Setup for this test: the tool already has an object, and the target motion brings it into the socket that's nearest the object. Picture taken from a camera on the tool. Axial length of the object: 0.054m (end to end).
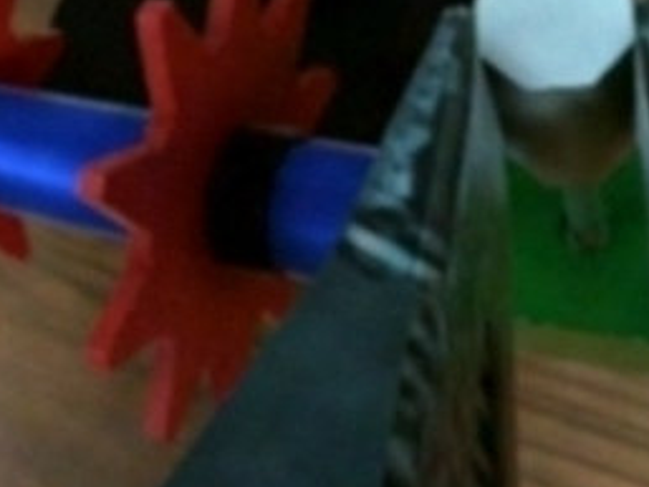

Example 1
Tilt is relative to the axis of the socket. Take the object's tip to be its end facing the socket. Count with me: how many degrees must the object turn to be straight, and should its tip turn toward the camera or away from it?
3 degrees, away from the camera.
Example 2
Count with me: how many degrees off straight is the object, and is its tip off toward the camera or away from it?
3 degrees, toward the camera.
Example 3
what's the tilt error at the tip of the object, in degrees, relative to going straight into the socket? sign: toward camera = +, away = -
+3°
